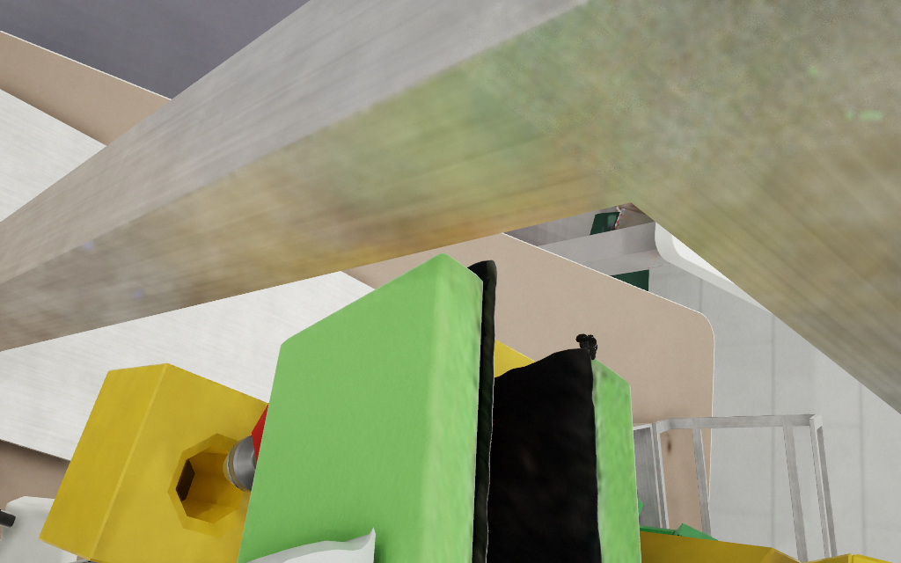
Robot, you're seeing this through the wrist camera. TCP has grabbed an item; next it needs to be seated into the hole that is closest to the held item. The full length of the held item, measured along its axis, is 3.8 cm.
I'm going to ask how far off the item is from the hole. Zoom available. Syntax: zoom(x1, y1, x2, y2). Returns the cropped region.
zoom(100, 330, 330, 560)
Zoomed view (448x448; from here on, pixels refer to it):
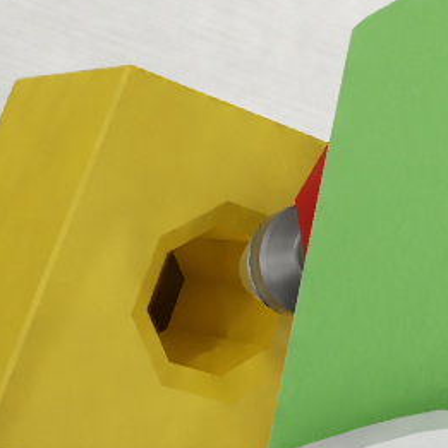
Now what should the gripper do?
Tilt the item's tail end 10 degrees down in the image and 3 degrees toward the camera, pivoting on its leading end. Move the item 0.2 cm down in the image and 0.2 cm toward the camera. Then guide it straight in.
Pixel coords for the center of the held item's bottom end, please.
[263, 268]
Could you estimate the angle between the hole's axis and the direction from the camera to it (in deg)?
26 degrees
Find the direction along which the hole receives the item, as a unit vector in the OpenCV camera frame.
[-0.65, 0.12, 0.75]
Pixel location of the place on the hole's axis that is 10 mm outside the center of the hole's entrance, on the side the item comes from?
[302, 312]
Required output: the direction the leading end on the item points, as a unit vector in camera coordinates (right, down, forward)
[-0.70, 0.27, 0.66]
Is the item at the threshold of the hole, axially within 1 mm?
yes
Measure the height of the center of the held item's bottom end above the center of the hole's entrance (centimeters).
0.1 cm
